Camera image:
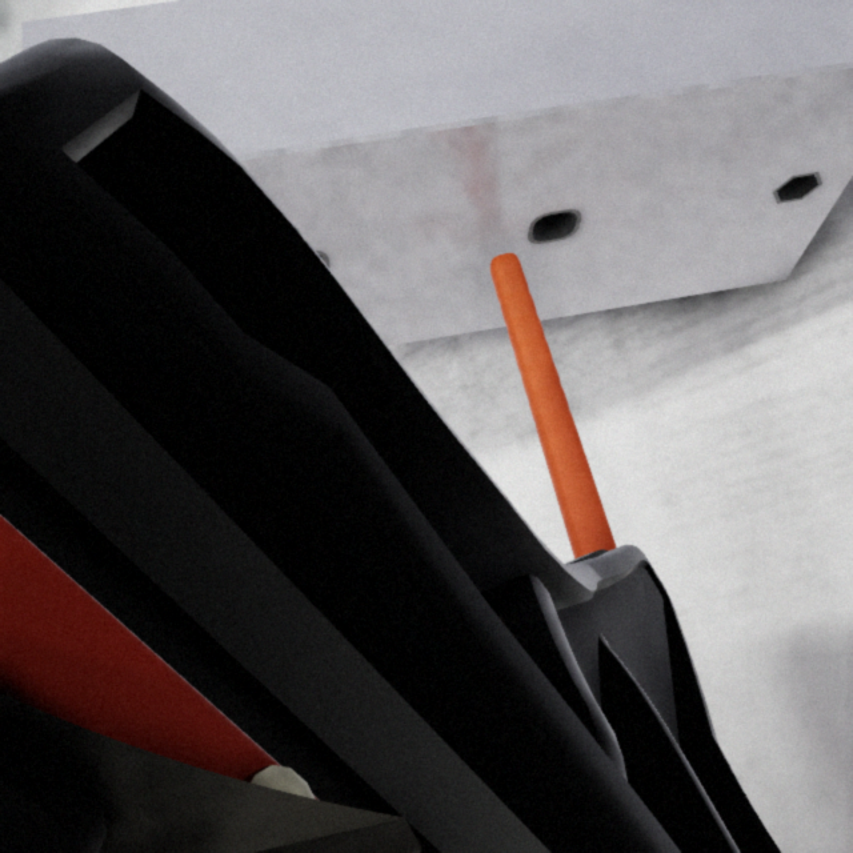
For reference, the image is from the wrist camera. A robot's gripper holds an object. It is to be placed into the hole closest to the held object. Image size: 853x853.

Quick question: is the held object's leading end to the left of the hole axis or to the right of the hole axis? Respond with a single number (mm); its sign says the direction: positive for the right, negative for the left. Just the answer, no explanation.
-9.3
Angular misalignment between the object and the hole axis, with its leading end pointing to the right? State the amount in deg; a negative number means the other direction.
-3
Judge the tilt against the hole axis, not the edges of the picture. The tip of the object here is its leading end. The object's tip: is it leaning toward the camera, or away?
toward
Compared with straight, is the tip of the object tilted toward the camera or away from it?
The tip is tilted 6° toward the camera.
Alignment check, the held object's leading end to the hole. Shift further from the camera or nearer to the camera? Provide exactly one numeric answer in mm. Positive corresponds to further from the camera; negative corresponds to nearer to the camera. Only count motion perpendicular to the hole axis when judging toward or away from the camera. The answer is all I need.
+2.4
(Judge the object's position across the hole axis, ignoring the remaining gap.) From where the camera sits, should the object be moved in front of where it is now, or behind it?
behind
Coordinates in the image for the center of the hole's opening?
(554, 226)
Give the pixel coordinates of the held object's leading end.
(502, 258)
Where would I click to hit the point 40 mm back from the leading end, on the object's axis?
(577, 495)
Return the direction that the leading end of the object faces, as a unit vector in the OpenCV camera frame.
[-0.25, -0.92, 0.29]
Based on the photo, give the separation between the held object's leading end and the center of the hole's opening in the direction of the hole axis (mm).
4.4 mm
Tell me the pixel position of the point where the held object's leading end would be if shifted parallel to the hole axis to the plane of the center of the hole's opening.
(496, 235)
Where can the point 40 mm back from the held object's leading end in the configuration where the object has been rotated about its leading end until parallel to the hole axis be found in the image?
(561, 493)
